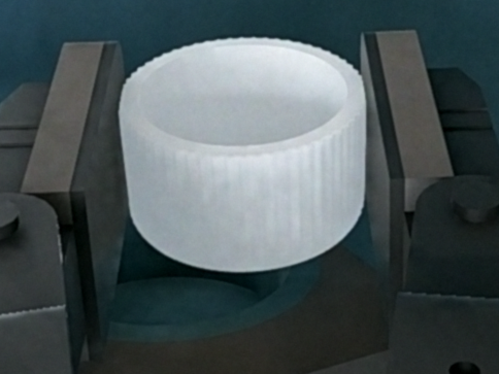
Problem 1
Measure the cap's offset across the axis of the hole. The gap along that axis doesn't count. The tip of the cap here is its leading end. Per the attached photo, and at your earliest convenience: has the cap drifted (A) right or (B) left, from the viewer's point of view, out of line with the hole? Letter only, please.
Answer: A

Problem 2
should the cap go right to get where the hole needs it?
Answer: no

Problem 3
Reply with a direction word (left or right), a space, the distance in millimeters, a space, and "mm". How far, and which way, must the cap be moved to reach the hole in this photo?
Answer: left 11.0 mm

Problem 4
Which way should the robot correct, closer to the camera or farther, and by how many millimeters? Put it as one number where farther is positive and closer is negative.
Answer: +3.3 mm

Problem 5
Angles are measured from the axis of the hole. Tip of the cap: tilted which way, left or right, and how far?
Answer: 1.9° to the right

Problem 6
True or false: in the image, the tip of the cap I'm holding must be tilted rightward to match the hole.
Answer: False

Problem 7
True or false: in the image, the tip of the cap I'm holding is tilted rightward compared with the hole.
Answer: True

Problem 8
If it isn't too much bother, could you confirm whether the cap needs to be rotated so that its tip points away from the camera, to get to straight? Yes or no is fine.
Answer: No

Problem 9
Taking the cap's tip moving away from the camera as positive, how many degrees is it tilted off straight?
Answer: 9.3°
